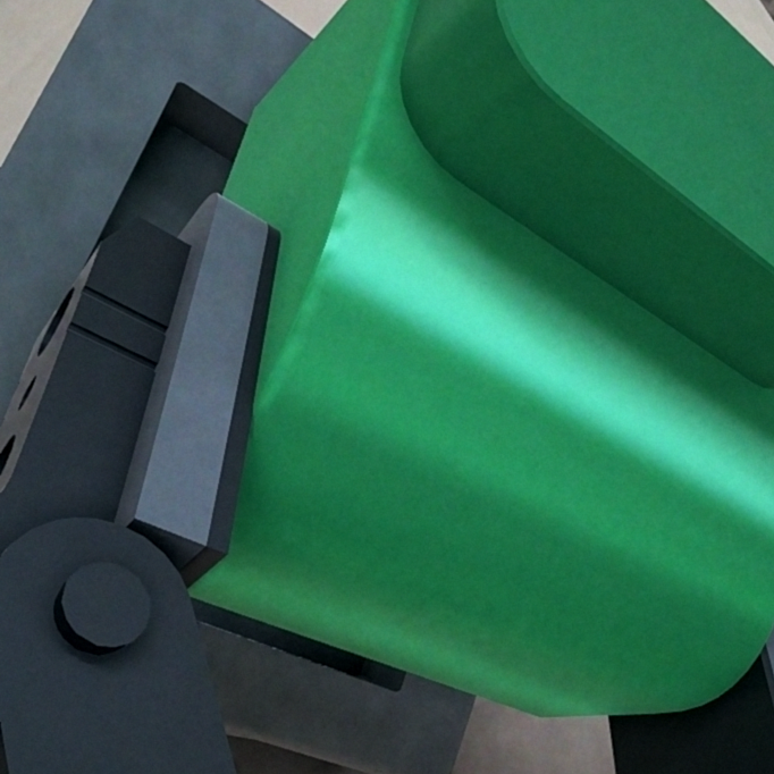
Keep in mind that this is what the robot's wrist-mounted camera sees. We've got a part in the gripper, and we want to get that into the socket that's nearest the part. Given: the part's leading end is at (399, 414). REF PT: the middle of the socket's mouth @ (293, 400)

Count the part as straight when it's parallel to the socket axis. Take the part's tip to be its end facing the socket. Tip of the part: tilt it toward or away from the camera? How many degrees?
Away, 8°
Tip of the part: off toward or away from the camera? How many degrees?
Toward, 8°
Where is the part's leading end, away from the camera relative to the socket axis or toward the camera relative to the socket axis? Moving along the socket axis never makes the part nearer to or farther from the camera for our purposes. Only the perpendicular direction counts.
Away
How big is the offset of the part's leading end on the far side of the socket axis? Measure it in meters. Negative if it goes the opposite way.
0.0079
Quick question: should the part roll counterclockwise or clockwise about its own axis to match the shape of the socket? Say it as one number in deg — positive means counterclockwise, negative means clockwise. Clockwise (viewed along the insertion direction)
-1
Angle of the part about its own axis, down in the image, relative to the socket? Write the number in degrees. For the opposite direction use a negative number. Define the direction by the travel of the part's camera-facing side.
1
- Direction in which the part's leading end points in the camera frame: [-0.60, 0.27, 0.75]
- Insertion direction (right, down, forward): [-0.53, 0.06, 0.84]
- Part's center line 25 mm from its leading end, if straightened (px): (515, 398)
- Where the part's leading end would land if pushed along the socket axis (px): (349, 420)
